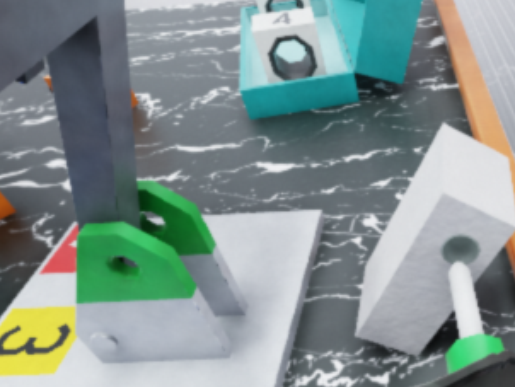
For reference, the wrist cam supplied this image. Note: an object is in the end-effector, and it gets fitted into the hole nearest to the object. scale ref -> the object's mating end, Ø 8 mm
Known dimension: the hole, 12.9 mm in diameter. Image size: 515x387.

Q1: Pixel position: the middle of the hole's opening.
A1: (460, 250)
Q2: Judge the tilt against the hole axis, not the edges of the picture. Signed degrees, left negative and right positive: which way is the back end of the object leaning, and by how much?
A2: +7°
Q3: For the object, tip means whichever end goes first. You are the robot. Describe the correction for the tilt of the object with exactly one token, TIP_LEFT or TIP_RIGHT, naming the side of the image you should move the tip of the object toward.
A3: TIP_RIGHT
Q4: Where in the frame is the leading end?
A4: (457, 266)
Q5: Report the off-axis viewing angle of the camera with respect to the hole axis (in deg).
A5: 39 degrees
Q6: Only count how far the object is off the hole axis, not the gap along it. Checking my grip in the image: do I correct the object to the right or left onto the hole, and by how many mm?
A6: Right, 1.2 mm
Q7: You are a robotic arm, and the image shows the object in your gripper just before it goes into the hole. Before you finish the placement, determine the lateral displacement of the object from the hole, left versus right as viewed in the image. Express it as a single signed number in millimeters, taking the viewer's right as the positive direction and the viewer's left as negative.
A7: -1.2 mm
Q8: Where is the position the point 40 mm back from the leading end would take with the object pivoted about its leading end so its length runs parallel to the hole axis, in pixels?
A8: (459, 348)
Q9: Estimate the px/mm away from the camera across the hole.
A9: 2.1
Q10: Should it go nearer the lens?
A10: Yes
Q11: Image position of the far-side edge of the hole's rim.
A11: (460, 263)
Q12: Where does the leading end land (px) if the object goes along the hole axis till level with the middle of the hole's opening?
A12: (457, 259)
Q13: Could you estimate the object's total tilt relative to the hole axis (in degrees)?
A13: 7 degrees
